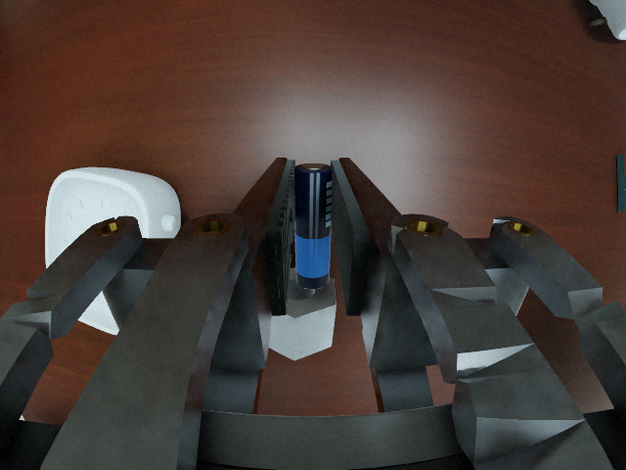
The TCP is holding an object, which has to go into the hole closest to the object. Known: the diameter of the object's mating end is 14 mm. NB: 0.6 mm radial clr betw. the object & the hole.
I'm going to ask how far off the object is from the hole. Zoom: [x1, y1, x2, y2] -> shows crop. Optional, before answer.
[210, 140, 390, 320]
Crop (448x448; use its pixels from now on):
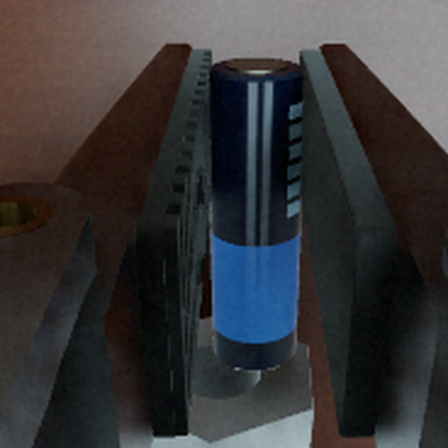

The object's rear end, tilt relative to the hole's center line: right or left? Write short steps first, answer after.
Leading end at (254, 356)
50 mm back along its center line: (256, 65)
If it were straight, that would be at (269, 66)
The difference has a component of 13.2 px left
At about 6.99 px/mm, that's 13.2 / 6.99 = 1.9 mm
Its rear end leans asin(1.9 / 50) = 2° that way, so its leading end points right
=> Left

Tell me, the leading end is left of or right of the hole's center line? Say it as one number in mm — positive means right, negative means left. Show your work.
Leading end at (254, 356), hole at (216, 371)
Gap along the axis ≈ 3.4 mm
Pushed straight in, it lands at (253, 372)
Its miss has a component of 37.1 px right
Scale that way ≈ 5.76 px/mm
Offset = 37.1 / 5.76 = 6.4 mm
=> 6.4

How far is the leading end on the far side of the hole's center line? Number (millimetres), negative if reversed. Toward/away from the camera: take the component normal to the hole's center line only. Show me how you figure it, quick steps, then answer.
Leading end at (254, 356), hole at (216, 371)
Gap along the axis ≈ 3.4 mm
Pushed straight in, it lands at (253, 372)
Its miss has a component of 0.4 px away from the camera
Scale that way ≈ 3.43 px/mm
Offset = 0.4 / 3.43 = 0.1 mm
=> 0.1

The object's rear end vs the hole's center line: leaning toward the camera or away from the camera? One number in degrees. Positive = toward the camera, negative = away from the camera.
-1

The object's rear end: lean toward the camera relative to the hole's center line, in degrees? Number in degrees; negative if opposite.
-1
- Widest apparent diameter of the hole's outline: 88 px
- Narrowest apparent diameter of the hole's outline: 52 px
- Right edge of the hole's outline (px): (260, 372)
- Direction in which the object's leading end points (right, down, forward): [-0.01, 0.90, 0.43]
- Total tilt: 2°
